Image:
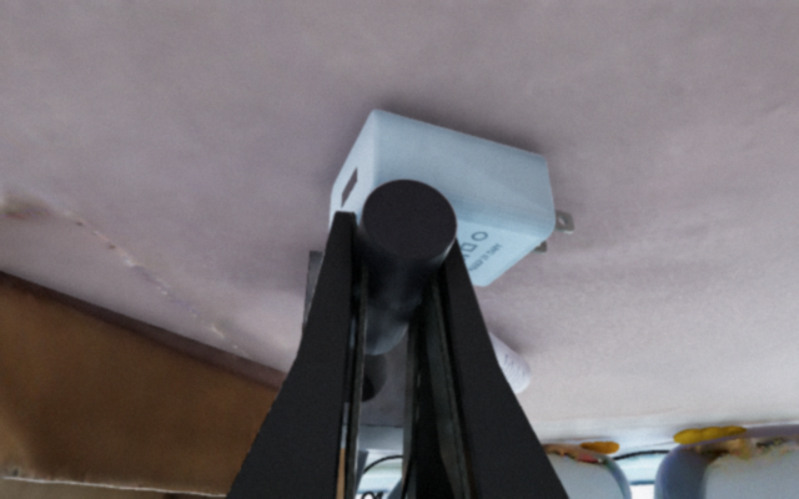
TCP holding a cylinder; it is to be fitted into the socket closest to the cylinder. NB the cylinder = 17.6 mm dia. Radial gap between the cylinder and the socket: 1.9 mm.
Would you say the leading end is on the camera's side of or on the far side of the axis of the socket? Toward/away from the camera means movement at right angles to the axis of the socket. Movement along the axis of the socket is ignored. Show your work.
Leading end at (370, 322), socket at (353, 368)
Gap along the axis ≈ 34.7 mm
Pushed straight in, it lands at (356, 363)
Its miss has a component of 5.4 px away from the camera
Scale that way ≈ 3.13 px/mm
Offset = 5.4 / 3.13 = 1.7 mm
=> Far side

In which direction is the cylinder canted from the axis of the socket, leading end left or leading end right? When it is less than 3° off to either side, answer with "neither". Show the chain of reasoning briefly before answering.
Leading end at (370, 322)
50 mm back along its center line: (410, 219)
If it were straight, that would be at (407, 220)
The difference has a component of 2.2 px right
At about 5.54 px/mm, that's 2.2 / 5.54 = 0.4 mm
Its back end leans asin(0.4 / 50) = 0° that way
=> neither
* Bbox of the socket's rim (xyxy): [318, 336, 387, 403]
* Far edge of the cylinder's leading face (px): (381, 293)
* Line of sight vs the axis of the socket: 18°
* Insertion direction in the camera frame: [-0.18, 0.48, 0.86]
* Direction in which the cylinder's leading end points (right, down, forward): [-0.19, 0.49, 0.85]
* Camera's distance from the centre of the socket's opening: 17.6 cm
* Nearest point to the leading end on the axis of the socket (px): (367, 328)
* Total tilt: 1°
